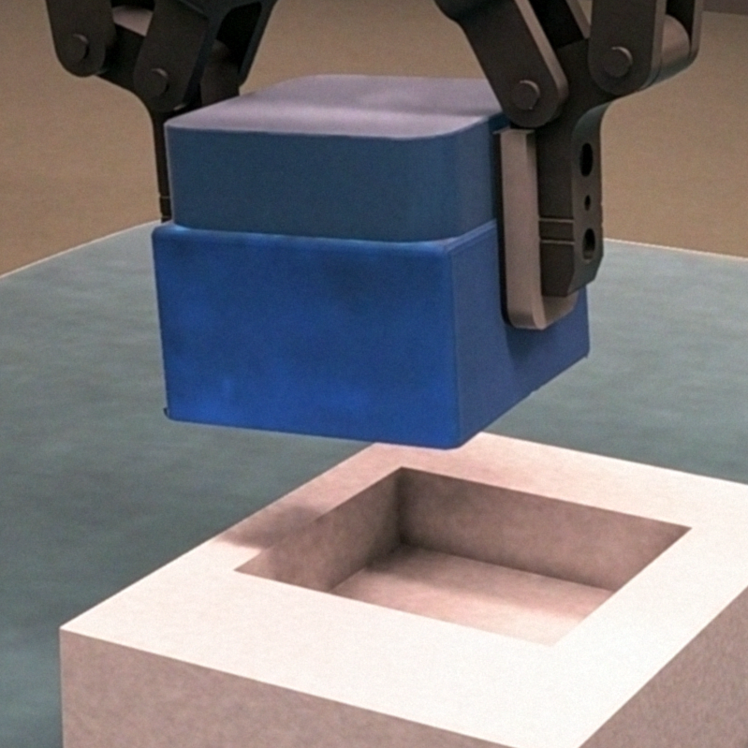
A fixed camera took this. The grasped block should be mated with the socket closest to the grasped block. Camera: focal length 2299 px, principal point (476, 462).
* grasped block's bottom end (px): (383, 388)
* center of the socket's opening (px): (469, 548)
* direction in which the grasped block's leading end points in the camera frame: [0.05, 0.95, 0.32]
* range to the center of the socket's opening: 45.8 cm
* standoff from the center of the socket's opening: 29.8 mm
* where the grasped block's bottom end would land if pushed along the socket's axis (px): (380, 527)
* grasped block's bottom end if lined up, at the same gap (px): (474, 406)

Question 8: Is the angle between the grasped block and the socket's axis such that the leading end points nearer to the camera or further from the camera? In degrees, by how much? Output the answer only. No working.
nearer, 2°

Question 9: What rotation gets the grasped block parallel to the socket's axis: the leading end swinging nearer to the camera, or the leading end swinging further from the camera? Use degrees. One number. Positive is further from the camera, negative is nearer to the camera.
2

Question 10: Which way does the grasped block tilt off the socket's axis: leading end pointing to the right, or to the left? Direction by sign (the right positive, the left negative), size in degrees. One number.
4

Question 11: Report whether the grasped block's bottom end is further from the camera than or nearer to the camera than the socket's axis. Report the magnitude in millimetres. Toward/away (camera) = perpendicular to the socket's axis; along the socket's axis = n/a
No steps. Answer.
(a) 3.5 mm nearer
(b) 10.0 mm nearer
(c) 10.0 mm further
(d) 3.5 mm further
c

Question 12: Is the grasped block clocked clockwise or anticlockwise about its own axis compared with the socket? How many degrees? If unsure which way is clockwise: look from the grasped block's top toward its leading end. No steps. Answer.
anticlockwise, 1°

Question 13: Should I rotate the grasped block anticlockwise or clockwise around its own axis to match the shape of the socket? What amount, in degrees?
clockwise, 1°

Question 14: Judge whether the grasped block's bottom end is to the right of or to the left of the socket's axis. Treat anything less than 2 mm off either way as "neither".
left

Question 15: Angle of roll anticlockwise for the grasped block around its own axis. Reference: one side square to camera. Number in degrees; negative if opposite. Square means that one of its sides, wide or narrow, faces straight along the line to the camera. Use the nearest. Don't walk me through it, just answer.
-29
